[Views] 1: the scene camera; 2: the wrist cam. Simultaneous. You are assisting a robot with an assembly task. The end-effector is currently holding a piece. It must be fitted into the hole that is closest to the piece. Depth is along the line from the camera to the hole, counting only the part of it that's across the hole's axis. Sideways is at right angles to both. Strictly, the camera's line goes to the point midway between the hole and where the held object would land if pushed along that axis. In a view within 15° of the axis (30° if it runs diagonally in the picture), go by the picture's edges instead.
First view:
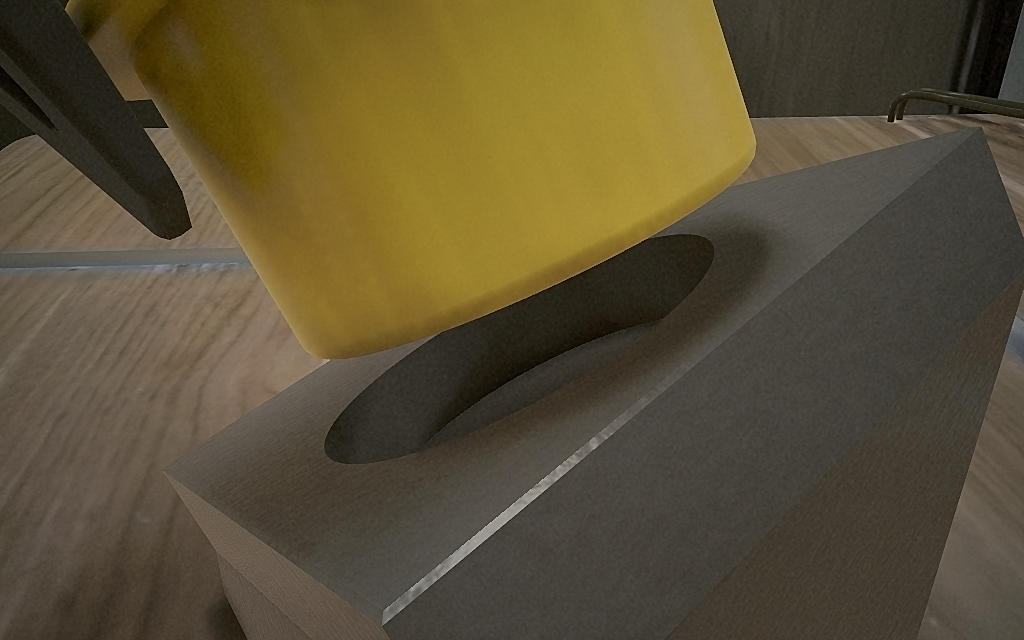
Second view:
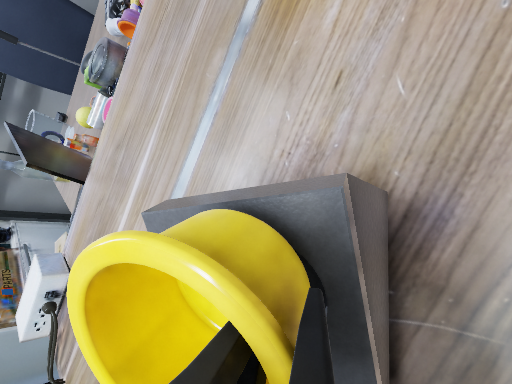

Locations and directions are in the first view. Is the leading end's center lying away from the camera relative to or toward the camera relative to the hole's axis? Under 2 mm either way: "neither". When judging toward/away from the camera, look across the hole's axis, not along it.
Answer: toward

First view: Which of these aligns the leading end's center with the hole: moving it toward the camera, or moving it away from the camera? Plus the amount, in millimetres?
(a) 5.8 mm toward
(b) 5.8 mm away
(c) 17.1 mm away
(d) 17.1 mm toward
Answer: c

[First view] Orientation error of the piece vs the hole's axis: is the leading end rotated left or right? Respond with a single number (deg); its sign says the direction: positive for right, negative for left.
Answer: -3.2

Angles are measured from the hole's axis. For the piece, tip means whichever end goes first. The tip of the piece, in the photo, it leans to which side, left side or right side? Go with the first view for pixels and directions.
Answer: left

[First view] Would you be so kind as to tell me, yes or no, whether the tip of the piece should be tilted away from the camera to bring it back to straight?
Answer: Yes

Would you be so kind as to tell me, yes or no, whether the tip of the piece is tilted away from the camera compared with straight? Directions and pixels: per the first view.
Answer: No
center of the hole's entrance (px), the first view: (513, 337)
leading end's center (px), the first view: (529, 253)
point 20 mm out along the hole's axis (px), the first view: (455, 230)
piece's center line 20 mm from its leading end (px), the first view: (469, 121)
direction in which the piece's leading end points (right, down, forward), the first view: [0.41, 0.89, 0.20]
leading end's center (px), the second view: (237, 278)
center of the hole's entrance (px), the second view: (256, 295)
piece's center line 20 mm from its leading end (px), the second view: (213, 308)
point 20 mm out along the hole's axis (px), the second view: (240, 323)
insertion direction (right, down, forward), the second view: [0.35, -0.30, 0.89]
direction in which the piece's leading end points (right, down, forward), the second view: [0.40, -0.31, 0.86]
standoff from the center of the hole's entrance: 13.9 mm
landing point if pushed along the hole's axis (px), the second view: (248, 261)
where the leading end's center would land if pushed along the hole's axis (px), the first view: (573, 337)
